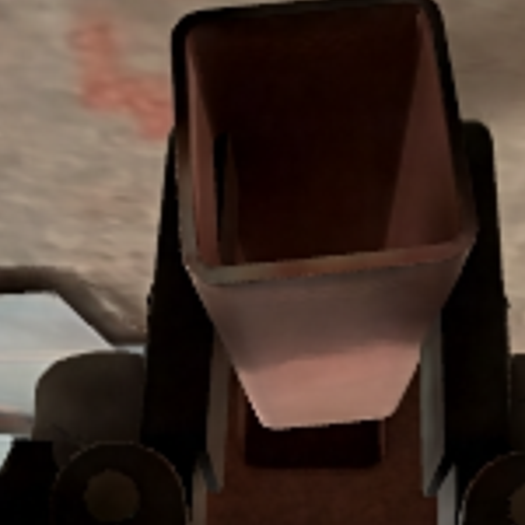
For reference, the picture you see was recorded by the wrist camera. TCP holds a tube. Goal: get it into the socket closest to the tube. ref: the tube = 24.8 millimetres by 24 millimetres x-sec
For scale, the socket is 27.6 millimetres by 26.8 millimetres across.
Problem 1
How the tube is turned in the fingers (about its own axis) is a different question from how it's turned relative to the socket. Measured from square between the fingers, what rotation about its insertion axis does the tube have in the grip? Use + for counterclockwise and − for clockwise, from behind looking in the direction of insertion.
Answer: 7°

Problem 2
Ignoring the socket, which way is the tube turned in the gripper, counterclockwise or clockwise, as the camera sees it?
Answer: It's turned counterclockwise in the gripper.

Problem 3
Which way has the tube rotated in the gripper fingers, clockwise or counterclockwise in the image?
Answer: Counterclockwise

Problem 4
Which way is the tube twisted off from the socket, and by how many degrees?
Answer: Counterclockwise, 6°

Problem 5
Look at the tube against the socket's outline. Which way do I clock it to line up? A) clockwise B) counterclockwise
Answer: A

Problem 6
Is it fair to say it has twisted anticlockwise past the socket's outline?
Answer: Yes

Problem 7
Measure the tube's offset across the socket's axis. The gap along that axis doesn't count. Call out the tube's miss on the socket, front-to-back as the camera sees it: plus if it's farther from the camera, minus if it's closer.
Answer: +2.3 mm

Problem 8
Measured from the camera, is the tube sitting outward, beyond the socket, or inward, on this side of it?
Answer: Outward

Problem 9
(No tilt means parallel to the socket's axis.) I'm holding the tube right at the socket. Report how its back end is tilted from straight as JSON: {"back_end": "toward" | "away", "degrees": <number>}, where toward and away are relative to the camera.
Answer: {"back_end": "toward", "degrees": 10}

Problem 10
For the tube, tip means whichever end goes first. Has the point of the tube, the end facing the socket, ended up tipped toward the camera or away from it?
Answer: Away from it

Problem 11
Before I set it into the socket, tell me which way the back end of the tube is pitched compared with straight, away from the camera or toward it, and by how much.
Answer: Toward the camera by 10°

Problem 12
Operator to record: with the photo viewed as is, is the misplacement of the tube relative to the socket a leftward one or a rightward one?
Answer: Rightward

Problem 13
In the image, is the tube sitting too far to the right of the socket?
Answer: Yes

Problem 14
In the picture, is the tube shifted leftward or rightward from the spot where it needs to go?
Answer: It's shifted rightward.
